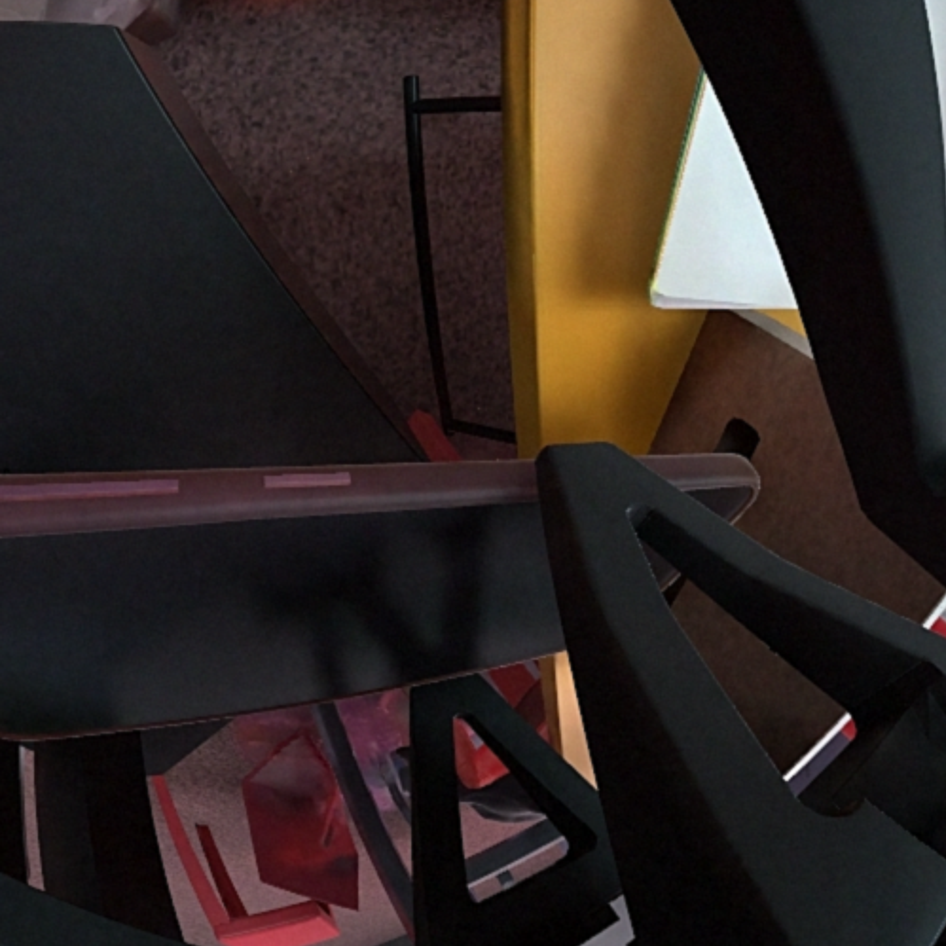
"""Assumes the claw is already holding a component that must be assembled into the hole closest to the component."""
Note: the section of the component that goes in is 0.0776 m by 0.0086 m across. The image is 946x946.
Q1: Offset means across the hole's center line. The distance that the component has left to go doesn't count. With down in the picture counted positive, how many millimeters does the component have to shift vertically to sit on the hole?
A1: -3.8 mm
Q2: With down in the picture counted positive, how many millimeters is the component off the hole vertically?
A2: 3.8 mm
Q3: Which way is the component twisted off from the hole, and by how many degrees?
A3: Clockwise, 15.3°
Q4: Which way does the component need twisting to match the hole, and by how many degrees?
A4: Counterclockwise, 15.3°
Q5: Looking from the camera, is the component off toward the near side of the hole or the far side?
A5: Near side
